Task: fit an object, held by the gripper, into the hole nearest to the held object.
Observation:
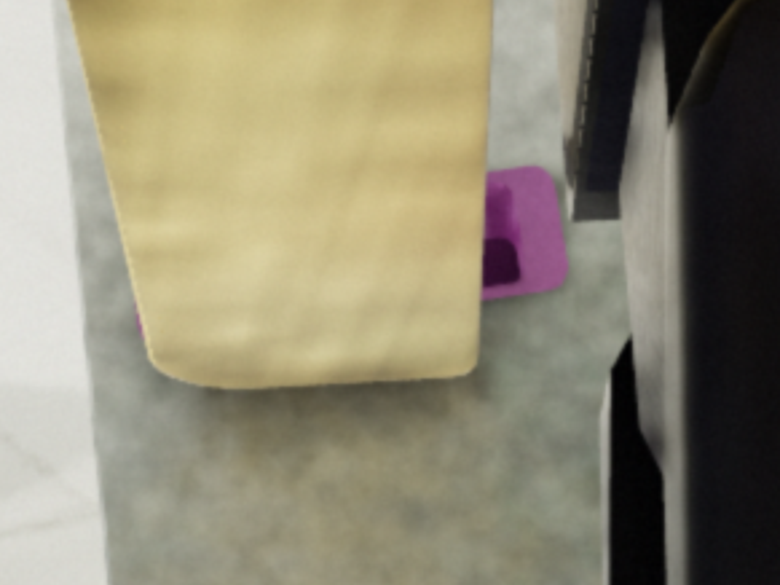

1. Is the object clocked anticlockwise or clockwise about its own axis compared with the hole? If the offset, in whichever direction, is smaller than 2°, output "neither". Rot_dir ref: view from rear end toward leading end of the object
Clockwise
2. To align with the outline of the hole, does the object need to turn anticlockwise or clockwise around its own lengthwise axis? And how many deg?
5° anticlockwise
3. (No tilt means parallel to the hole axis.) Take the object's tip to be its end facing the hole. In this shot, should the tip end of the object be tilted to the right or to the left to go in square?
It should be tilted to the right.
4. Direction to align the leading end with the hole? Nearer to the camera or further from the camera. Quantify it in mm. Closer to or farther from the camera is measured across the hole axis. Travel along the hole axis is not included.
8.1 mm further
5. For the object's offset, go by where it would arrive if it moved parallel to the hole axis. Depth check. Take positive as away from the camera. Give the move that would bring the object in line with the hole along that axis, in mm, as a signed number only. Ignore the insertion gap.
+8.1
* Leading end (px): (311, 354)
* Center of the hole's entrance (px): (346, 255)
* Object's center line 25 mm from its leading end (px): (309, 274)
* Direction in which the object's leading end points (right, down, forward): [0.00, 0.33, 0.94]
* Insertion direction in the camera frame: [0.08, 0.32, 0.94]
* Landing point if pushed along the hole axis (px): (311, 356)
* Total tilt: 5°
